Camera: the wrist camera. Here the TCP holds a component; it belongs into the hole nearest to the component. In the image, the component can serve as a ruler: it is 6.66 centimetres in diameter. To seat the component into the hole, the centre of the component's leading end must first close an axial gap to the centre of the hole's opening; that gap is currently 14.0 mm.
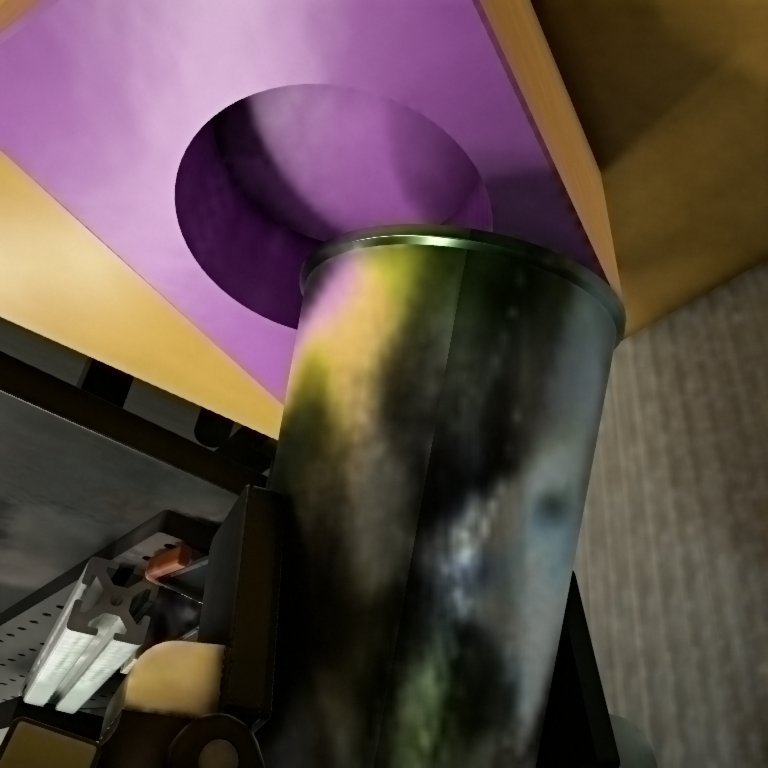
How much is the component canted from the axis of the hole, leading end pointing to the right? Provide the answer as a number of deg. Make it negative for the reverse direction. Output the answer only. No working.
6

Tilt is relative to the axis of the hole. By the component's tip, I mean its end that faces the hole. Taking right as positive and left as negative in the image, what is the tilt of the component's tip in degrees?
6°

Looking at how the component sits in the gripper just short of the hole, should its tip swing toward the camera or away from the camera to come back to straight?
Its tip should swing 21° away from the camera.

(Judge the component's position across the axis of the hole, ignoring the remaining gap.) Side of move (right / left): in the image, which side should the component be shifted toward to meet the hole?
Left

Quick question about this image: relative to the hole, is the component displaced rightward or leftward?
It's displaced rightward.

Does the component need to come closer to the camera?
Yes.

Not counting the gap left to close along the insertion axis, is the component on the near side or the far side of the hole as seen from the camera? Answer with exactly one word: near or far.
far

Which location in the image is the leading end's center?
x=458, y=309

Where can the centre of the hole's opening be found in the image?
x=333, y=232

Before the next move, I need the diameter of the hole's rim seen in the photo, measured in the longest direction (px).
321

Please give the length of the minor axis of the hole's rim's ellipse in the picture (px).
249

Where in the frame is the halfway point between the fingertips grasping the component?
x=396, y=536

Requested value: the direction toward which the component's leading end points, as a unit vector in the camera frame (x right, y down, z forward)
[0.19, -0.94, 0.29]

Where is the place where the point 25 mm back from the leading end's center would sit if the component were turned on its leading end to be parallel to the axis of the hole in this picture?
x=456, y=406

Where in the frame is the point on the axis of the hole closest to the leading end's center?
x=325, y=278

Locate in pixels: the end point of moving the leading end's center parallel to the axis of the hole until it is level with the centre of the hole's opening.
x=459, y=263
